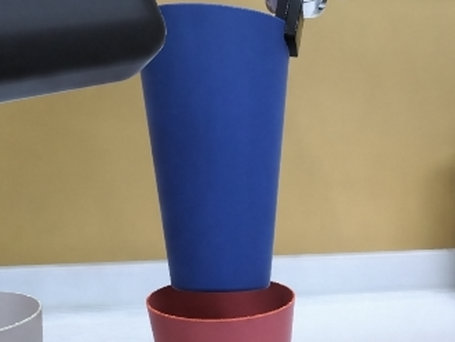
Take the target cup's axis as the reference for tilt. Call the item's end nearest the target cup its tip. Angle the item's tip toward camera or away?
away
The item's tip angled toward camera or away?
toward
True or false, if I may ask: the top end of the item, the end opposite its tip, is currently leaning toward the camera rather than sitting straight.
False
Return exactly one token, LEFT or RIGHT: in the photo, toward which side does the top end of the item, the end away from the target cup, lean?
RIGHT
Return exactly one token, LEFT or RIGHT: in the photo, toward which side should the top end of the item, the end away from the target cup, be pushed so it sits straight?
LEFT
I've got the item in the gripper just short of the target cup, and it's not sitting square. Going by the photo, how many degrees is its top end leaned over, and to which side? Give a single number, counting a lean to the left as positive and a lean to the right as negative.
-2°
